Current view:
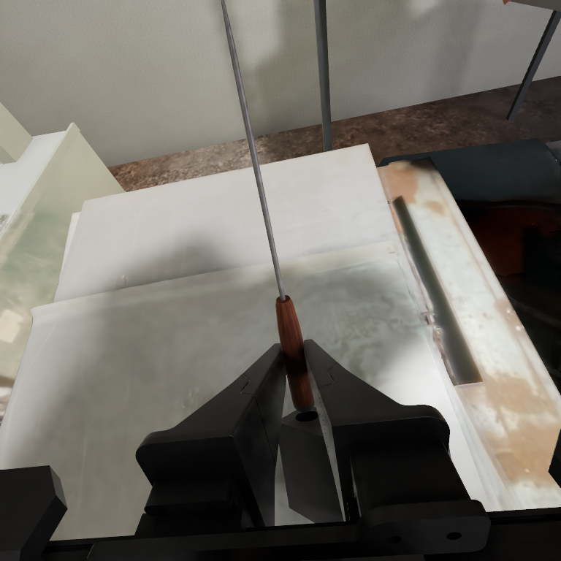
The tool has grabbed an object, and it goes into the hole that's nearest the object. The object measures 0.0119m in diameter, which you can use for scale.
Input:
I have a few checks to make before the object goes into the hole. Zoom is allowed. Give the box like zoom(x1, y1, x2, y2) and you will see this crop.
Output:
zoom(230, 330, 360, 460)
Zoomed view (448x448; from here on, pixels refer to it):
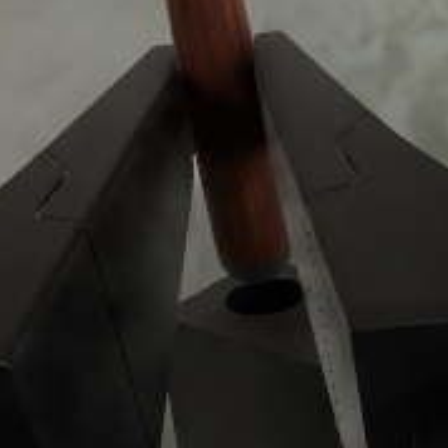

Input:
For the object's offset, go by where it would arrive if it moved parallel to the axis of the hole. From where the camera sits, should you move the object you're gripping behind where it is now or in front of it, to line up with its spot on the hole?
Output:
In front

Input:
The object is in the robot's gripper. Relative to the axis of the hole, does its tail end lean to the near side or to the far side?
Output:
near side
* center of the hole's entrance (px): (265, 296)
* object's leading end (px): (256, 256)
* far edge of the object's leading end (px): (251, 226)
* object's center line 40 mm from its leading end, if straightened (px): (215, 4)
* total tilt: 31.6 degrees
